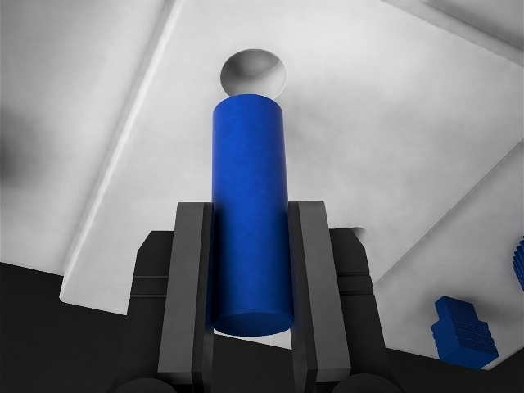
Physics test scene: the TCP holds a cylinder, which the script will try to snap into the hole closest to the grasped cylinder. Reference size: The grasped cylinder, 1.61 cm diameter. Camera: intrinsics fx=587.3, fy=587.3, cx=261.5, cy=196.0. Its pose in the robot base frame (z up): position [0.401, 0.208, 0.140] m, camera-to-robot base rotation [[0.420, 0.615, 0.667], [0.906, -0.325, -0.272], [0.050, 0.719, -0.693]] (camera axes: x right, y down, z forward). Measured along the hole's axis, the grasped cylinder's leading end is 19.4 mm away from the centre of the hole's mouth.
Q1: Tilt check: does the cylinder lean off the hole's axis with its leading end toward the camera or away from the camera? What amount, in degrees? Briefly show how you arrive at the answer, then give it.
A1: If it were straight, the cylinder would be seen about 38° from end-on
It's seen about 53° from end-on
Its back end leans 53 - 38 = 15° away from the camera, so its leading end points toward the camera
Answer: toward, 15 deg
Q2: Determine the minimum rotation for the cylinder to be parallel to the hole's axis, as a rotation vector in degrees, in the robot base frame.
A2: [-7, -13, 0]
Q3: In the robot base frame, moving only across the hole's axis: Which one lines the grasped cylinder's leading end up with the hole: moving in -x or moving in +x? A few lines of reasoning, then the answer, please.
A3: Move right ≈ 2.0 mm, along [0.39, 0.92, 0.00]
Move away from the camera ≈ 3.5 mm, along [0.92, -0.39, 0.00]
x: 2.0 × 0.39 + 3.5 × 0.92 = 4.0 mm
Answer: +x
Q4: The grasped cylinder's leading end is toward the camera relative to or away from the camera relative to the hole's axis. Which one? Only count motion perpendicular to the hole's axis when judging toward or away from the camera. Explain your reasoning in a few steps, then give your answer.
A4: Leading end at (247, 114), hole at (253, 78)
Gap along the axis ≈ 19.4 mm
Pushed straight in, it lands at (245, 66)
Its miss has a component of 11.7 px toward the camera
Scale that way ≈ 3.33 px/mm
Offset = 11.7 / 3.33 = 3.5 mm
Answer: toward
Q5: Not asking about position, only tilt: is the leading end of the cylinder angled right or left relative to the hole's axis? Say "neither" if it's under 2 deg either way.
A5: neither
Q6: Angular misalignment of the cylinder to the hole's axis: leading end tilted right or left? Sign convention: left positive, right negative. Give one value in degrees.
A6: -1
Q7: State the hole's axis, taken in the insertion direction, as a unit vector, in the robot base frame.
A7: [0.00, 0.00, -1.00]
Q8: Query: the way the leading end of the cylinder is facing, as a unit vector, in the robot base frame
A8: [-0.22, 0.12, -0.97]
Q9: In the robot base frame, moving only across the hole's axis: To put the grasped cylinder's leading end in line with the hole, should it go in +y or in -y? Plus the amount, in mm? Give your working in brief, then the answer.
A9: Move right ≈ 2.0 mm, along [0.39, 0.92, 0.00]
Move away from the camera ≈ 3.5 mm, along [0.92, -0.39, 0.00]
y: 2.0 × 0.92 + 3.5 × -0.39 = 0.5 mm
Answer: +y, 0.5 mm
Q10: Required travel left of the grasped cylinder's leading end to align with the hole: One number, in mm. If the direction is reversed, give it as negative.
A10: -2.0
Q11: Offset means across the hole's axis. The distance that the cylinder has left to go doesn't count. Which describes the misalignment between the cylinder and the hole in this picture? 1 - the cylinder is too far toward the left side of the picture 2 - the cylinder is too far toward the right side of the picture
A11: 1
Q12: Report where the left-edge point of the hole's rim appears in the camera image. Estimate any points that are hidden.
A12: (220, 80)
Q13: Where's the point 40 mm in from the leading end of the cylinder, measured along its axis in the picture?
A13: (252, 279)
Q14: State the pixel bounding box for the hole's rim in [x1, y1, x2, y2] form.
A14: [220, 49, 286, 104]
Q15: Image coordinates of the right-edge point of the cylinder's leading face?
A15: (282, 113)
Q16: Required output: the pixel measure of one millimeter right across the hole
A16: 3.9
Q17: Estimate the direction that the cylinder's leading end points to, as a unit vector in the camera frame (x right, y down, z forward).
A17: [-0.03, -0.87, 0.49]
